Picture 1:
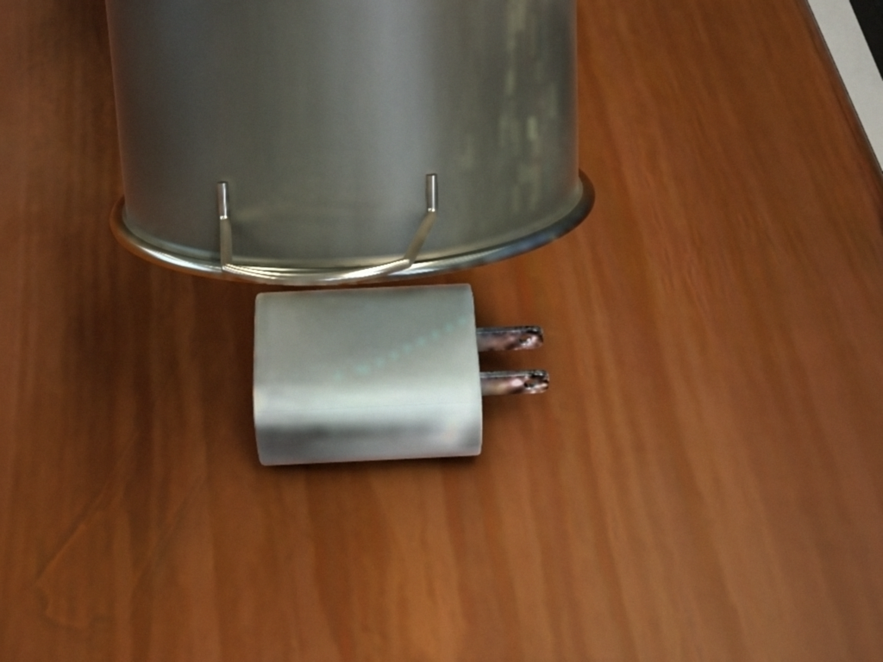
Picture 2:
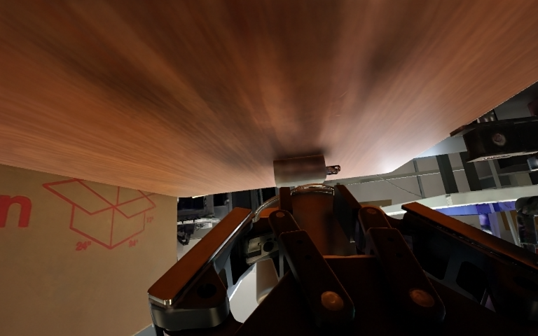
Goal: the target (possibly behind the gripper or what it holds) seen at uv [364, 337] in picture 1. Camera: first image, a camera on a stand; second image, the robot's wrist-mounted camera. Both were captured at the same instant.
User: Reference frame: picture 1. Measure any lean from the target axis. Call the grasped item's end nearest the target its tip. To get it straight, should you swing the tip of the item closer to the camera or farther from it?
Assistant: farther
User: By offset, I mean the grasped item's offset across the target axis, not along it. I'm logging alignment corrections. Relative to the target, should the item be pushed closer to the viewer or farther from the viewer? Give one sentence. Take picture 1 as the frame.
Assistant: It should be pushed closer to the viewer.
